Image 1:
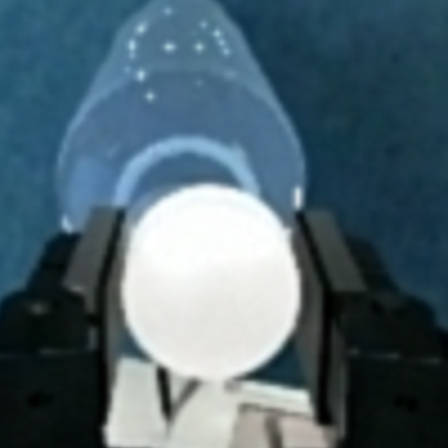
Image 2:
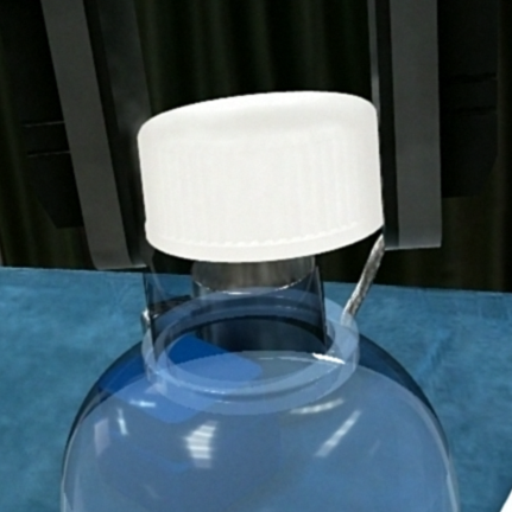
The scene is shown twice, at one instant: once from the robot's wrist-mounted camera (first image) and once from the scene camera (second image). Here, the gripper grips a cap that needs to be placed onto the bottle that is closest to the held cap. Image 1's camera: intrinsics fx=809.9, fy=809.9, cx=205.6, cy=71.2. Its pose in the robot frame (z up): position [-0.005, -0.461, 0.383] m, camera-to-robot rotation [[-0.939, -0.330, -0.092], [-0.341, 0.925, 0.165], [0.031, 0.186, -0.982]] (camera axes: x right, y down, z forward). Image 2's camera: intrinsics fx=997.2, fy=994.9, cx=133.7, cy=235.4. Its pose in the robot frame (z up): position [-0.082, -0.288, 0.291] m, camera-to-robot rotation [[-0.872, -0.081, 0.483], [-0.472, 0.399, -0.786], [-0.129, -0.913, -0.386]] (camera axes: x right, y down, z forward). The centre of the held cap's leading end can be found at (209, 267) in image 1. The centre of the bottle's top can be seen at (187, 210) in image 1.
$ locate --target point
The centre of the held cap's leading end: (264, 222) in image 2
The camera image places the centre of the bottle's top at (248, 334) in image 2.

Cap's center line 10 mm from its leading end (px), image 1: (211, 286)
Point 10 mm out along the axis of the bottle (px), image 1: (188, 228)
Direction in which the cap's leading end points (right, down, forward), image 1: [-0.02, -0.09, 1.00]
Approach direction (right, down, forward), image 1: [-0.03, -0.19, 0.98]
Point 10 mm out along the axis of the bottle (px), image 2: (242, 273)
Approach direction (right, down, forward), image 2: [0.13, 0.91, 0.39]
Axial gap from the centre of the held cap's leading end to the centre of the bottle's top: 19 mm
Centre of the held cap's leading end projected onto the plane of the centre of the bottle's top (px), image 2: (274, 348)
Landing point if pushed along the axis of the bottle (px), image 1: (206, 229)
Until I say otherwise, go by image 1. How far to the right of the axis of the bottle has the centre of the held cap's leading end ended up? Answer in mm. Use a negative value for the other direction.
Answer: 4
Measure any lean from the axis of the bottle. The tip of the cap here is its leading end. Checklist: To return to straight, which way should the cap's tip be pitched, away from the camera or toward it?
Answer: The tip should be pitched 6° toward the camera.
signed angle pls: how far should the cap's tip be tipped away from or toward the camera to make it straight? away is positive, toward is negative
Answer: -6°
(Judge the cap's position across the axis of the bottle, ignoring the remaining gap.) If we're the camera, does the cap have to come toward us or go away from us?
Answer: toward us
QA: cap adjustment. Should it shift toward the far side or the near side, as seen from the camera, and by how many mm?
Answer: Near side, 4 mm
